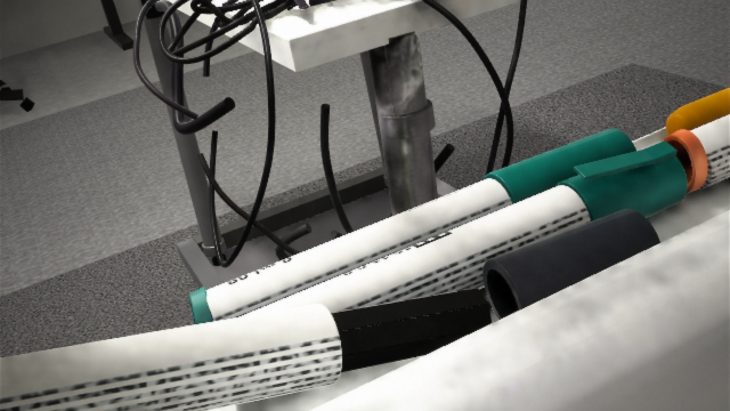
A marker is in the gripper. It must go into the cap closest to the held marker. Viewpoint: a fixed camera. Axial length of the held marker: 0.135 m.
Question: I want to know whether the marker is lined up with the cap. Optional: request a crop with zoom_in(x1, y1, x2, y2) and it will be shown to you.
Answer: zoom_in(330, 121, 620, 411)
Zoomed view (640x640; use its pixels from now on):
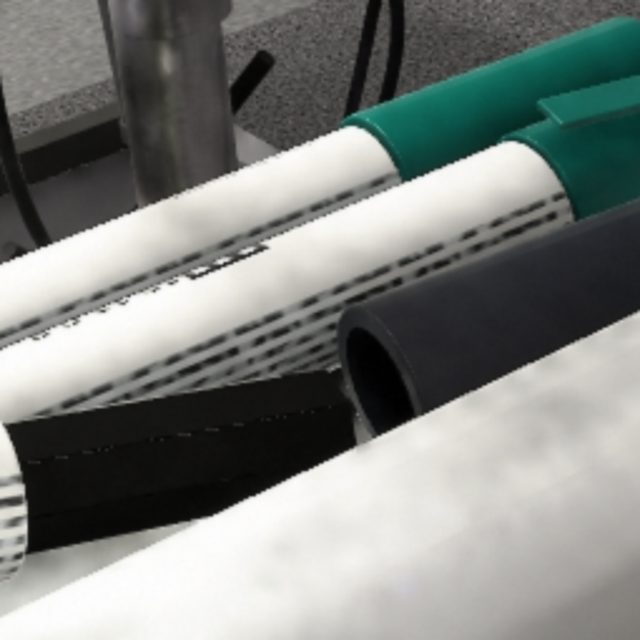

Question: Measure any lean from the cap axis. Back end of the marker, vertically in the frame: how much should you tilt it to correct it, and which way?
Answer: 10.0°, down

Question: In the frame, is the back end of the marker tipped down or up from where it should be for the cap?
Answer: up

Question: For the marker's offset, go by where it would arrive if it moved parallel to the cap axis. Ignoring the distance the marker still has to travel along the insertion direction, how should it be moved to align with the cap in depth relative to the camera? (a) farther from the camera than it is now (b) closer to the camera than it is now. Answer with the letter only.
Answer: a

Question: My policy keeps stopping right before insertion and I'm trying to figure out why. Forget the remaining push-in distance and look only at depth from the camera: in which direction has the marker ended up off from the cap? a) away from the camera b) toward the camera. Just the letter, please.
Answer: b

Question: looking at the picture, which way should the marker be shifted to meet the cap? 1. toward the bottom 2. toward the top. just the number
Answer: 2

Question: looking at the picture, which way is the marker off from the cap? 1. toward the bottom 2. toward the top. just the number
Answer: 1

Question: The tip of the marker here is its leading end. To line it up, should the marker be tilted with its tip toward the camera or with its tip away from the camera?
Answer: Tilt it 11.9° with its tip toward the camera.
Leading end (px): [323, 429]
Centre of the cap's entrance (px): [383, 390]
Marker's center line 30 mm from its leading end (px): [70, 477]
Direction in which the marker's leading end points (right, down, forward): [0.91, -0.11, 0.40]
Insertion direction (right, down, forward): [0.91, -0.33, 0.25]
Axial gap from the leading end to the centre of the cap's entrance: 9 mm
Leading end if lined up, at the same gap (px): [311, 420]
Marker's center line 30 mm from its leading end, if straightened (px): [69, 534]
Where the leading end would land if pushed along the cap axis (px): [396, 398]
